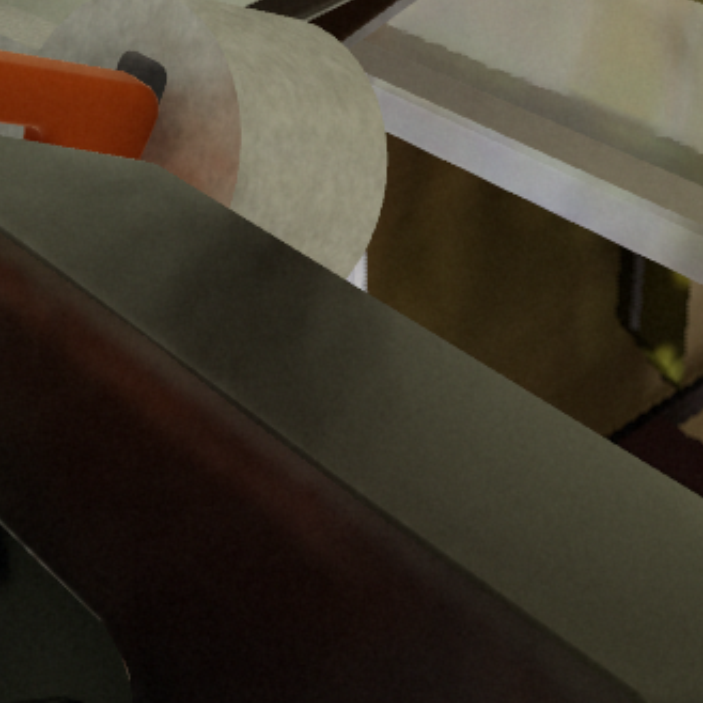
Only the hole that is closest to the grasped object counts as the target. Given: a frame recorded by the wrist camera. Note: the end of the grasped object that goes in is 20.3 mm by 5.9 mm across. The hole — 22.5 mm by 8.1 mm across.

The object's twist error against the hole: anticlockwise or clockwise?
The twist error is clockwise.

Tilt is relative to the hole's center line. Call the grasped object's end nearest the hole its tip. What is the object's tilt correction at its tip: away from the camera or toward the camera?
The tip needs 3° toward the camera.

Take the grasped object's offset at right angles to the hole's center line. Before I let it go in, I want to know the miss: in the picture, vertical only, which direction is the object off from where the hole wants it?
Down

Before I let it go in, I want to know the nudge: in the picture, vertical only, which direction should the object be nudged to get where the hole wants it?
Up

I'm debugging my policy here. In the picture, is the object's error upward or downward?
Downward

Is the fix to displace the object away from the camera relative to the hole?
Yes

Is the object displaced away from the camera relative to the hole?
No

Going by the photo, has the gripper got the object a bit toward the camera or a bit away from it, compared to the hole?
A bit toward the camera, 2.6 mm.
